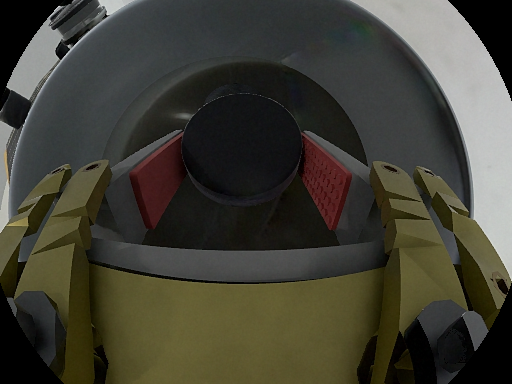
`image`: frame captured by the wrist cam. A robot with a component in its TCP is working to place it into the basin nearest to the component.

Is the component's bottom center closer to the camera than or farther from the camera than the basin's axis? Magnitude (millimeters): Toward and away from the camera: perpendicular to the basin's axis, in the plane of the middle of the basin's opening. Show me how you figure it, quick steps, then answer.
Bottom at [242, 150], basin at [221, 151]
Gap along the axis ≈ 6.7 mm
Pushed straight in, it lands at [242, 154]
Its miss has a component of 6.7 px closer to the camera
Scale that way ≈ 1.65 px/mm
Offset = 6.7 / 1.65 = 4.1 mm
Answer: Closer, 4.1 mm
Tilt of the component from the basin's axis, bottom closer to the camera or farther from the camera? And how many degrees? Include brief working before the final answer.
Bottom at [242, 150]
10 mm back along its center line: [241, 140]
If it were straight, that would be at [242, 142]
The difference has a component of 2.7 px farther from the camera
At about 1.9 px/mm, that's 2.7 / 1.9 = 1.4 mm
Its upper end leans asin(1.4 / 10) = 8° that way, so its bottom points closer to the camera
Answer: Closer, 8 degrees
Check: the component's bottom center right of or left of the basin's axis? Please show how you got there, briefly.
Bottom at [242, 150], basin at [221, 151]
Gap along the axis ≈ 6.7 mm
Pushed straight in, it lands at [242, 154]
Its miss has a component of 19.8 px right
Scale that way ≈ 1.78 px/mm
Offset = 19.8 / 1.78 = 11.1 mm
Answer: Right
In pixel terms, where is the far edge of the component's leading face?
[234, 108]
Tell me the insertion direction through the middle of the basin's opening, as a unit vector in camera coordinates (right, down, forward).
[-0.07, 0.15, 0.99]
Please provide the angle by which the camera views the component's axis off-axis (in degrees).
29 degrees
